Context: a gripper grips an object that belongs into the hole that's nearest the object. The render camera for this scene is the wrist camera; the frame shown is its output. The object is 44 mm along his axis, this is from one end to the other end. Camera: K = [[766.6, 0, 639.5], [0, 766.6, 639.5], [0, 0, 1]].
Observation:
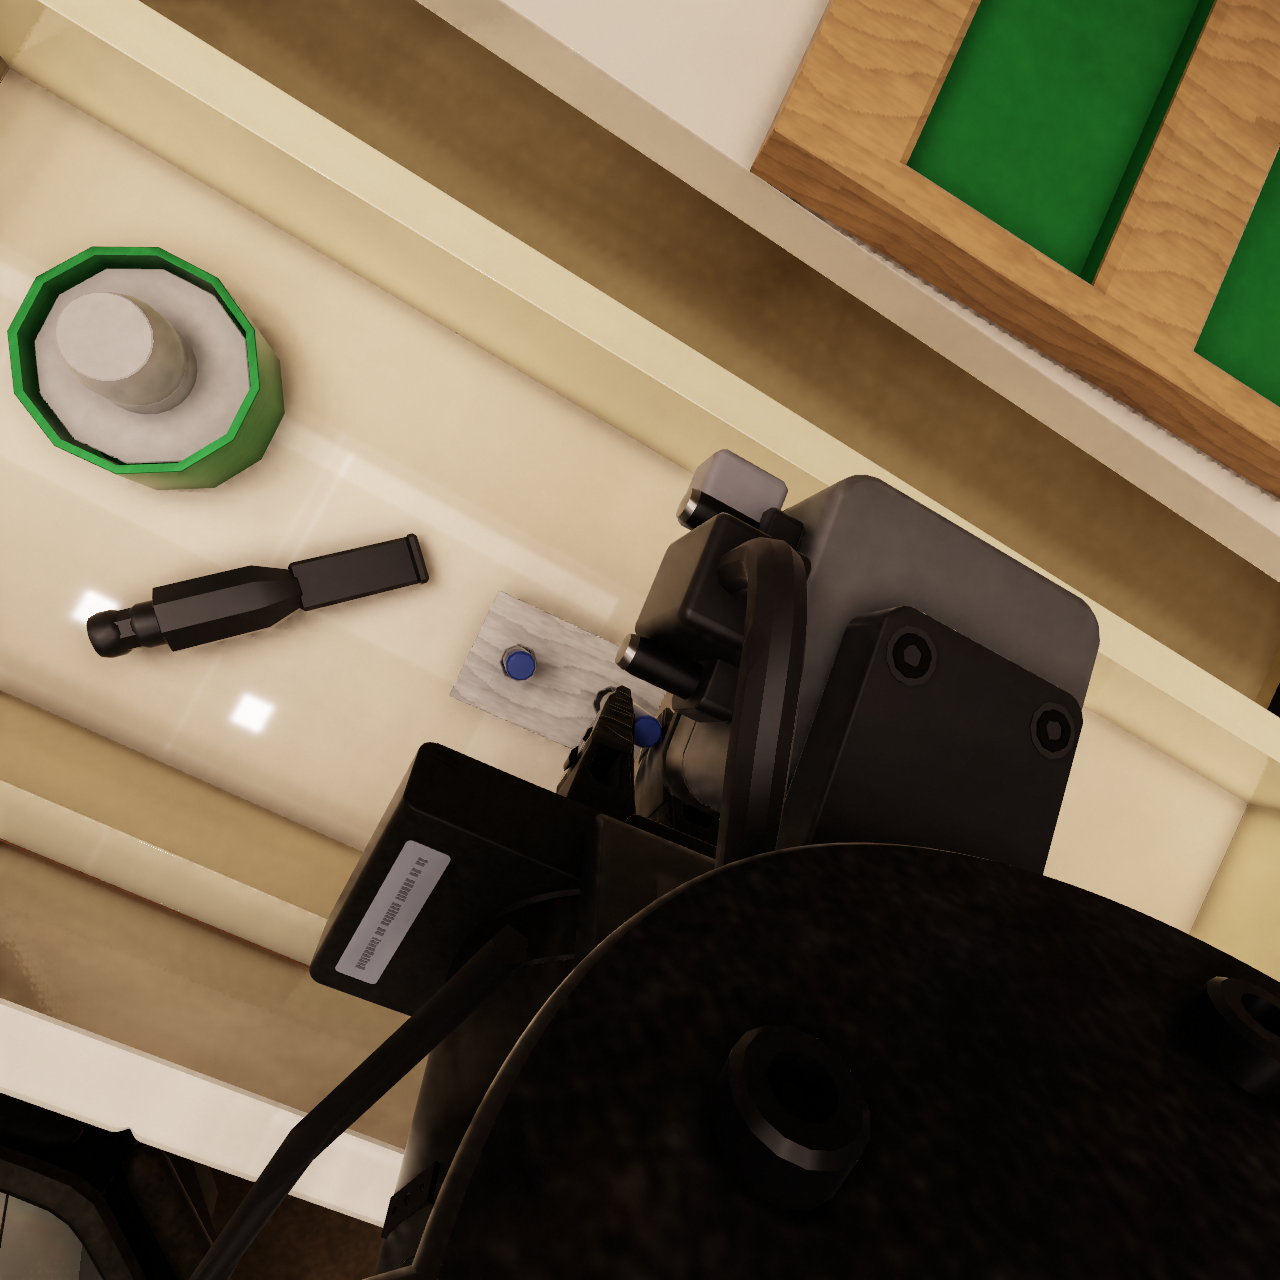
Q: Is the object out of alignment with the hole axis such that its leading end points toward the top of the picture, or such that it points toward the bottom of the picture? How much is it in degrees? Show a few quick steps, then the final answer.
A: Leading end at [613, 705]
30 mm back along its center line: [634, 722]
If it were straight, that would be at [630, 717]
The difference has a component of 5.6 px toward the bottom of the picture
At about 3.6 px/mm, that's 5.6 / 3.6 = 1.6 mm
Its tail end leans asin(1.6 / 30) = 3° that way, so its leading end points toward the top of the picture
Answer: up, 3°
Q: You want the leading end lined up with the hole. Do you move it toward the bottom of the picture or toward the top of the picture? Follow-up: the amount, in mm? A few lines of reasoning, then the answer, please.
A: Leading end at [613, 705], hole at [610, 704]
Gap along the axis ≈ 2.9 mm
Pushed straight in, it lands at [612, 704]
Its miss has a component of 0.0 px toward the top of the picture
Scale that way ≈ 3.13 px/mm
Offset = 0.0 / 3.13 = 0.0 mm
Answer: 0.0 mm
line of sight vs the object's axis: 15°
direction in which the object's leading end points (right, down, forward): [-0.23, -0.08, 0.97]
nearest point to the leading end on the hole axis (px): [612, 705]
